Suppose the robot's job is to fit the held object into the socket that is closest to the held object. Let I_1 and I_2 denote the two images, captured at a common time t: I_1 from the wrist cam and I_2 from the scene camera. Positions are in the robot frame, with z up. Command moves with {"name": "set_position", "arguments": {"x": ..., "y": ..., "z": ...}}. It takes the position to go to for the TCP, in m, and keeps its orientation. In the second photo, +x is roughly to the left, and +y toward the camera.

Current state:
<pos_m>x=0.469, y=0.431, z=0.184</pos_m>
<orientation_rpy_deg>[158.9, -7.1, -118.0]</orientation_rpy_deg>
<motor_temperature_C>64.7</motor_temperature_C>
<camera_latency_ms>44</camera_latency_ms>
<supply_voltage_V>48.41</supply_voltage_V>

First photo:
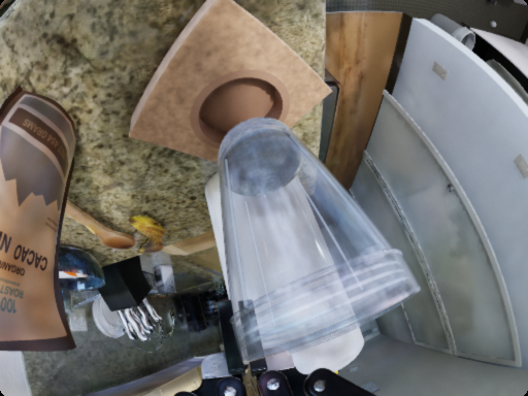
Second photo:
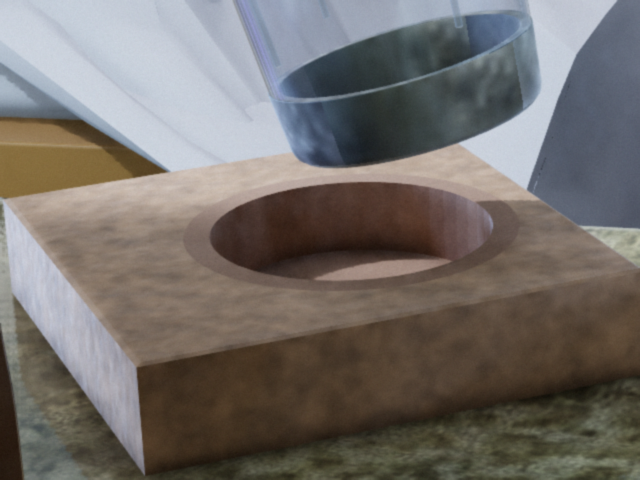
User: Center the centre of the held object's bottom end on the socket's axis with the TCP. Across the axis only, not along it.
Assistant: {"name": "set_position", "arguments": {"x": 0.489, "y": 0.429, "z": 0.184}}
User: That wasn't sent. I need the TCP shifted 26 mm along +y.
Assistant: {"name": "set_position", "arguments": {"x": 0.469, "y": 0.457, "z": 0.184}}
